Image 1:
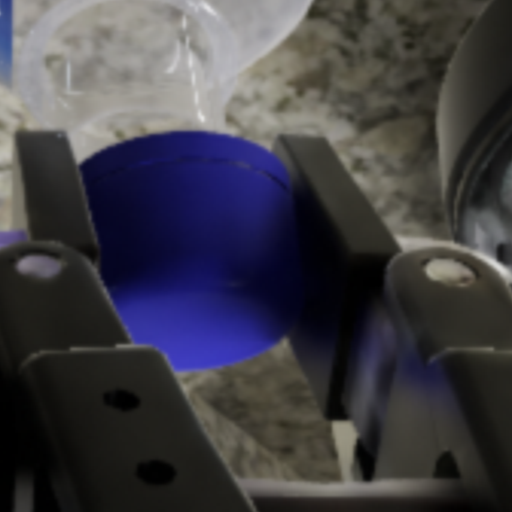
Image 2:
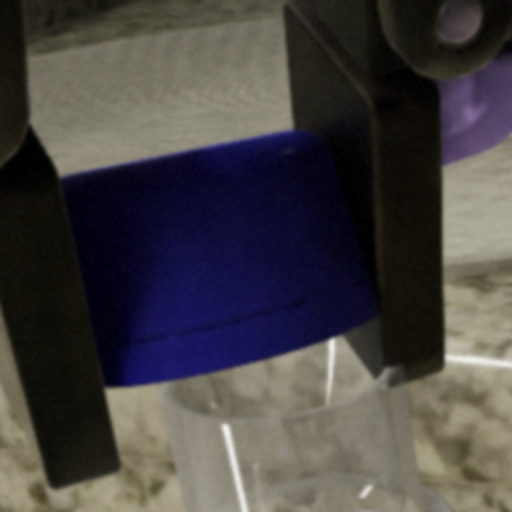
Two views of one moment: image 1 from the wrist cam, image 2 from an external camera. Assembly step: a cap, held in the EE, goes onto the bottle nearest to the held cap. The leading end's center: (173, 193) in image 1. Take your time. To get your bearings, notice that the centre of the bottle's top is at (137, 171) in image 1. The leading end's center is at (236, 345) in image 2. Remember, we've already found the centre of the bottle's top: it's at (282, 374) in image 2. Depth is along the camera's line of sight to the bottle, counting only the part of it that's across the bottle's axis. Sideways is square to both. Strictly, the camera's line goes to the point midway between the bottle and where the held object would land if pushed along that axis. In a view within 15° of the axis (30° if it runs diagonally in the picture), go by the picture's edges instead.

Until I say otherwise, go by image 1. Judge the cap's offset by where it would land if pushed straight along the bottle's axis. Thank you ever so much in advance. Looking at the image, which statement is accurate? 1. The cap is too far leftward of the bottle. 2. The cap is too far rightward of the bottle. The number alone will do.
2
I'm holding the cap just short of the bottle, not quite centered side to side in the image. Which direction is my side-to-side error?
Rightward.
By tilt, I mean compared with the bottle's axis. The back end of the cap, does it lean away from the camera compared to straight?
Yes
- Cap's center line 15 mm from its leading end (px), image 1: (183, 297)
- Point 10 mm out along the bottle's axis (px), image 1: (142, 225)
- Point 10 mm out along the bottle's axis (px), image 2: (266, 285)
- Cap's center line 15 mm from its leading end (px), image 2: (194, 201)
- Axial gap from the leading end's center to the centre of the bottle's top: 4.7 mm
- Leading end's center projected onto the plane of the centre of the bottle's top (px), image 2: (245, 386)
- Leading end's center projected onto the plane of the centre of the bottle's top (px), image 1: (170, 169)
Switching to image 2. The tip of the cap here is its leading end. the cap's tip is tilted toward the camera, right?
yes
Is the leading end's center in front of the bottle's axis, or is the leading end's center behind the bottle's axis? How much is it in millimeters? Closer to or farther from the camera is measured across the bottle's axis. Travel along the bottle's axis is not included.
In front, 1.7 mm
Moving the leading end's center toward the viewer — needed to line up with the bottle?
No
